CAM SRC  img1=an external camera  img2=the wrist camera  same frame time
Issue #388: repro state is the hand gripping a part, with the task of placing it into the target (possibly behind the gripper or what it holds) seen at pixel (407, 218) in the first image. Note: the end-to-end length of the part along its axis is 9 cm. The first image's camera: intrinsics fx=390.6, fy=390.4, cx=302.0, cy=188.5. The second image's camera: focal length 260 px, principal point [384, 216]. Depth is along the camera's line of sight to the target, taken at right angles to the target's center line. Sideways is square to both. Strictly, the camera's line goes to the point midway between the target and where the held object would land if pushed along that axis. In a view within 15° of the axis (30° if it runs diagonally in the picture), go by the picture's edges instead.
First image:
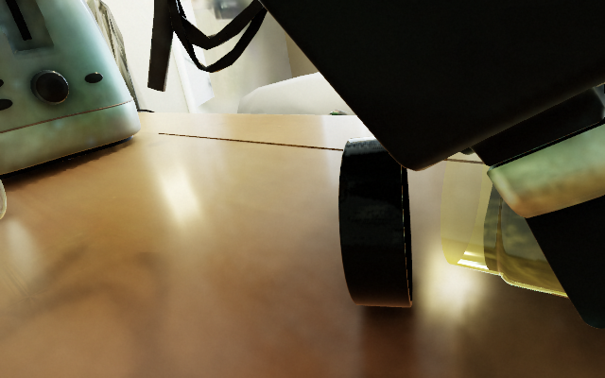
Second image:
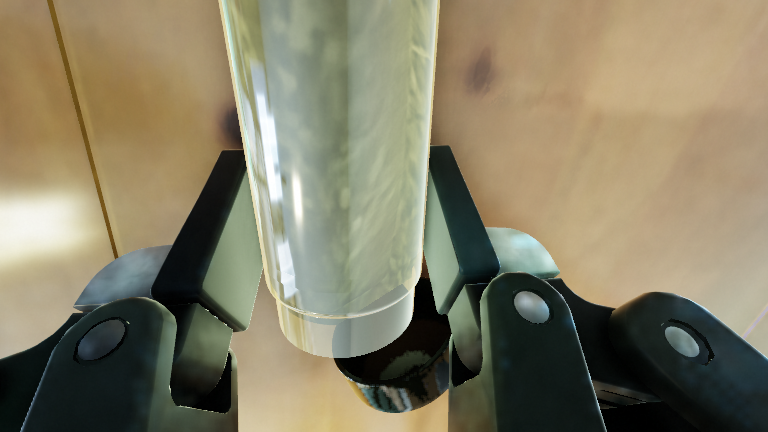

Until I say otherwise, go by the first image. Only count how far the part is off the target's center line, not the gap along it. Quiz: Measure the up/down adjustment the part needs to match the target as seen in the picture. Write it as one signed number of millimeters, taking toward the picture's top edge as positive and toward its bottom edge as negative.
-7 mm

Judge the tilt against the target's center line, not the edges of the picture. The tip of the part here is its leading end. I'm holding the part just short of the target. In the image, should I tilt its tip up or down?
Down

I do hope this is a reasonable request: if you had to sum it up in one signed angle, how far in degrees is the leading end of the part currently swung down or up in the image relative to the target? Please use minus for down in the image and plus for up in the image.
+10°

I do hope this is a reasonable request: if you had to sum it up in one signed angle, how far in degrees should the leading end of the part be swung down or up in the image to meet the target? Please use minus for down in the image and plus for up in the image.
-10°

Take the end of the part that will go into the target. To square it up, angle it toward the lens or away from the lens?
Toward the lens

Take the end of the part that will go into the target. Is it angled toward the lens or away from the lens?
Away from the lens

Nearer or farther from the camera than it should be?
farther

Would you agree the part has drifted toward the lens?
No
